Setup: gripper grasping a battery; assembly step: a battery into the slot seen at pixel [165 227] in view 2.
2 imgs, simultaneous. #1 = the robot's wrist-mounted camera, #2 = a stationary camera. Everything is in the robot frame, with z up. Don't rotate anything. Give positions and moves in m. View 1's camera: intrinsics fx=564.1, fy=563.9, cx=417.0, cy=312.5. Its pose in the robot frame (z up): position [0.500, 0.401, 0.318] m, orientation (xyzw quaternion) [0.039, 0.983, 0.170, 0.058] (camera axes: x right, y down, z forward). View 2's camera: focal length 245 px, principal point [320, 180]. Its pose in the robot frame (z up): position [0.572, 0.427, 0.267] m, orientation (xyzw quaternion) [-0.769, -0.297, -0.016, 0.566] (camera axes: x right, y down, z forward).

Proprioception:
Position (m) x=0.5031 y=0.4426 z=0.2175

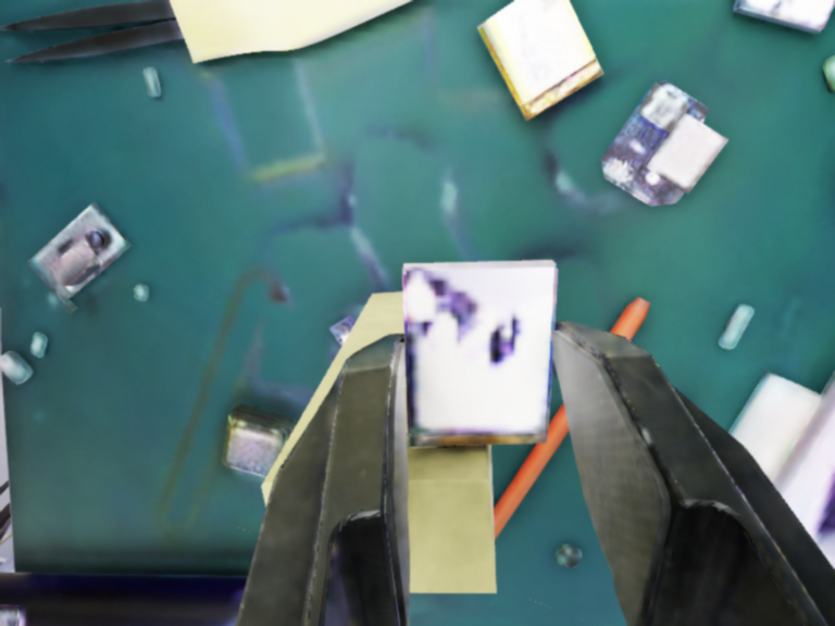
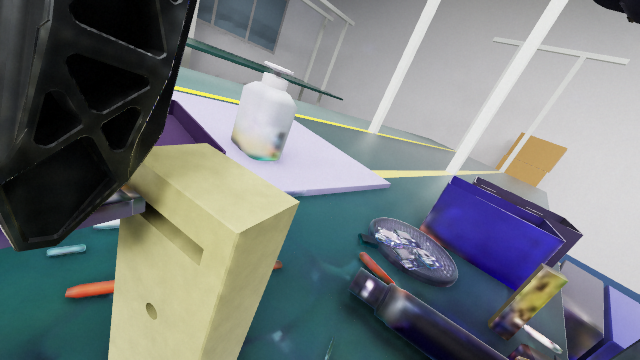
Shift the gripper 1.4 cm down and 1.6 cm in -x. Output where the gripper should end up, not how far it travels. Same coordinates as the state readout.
x=0.4871 y=0.4426 z=0.2035
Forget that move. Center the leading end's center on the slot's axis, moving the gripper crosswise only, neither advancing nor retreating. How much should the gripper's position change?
x=0.0188 y=0.0000 z=-0.0033
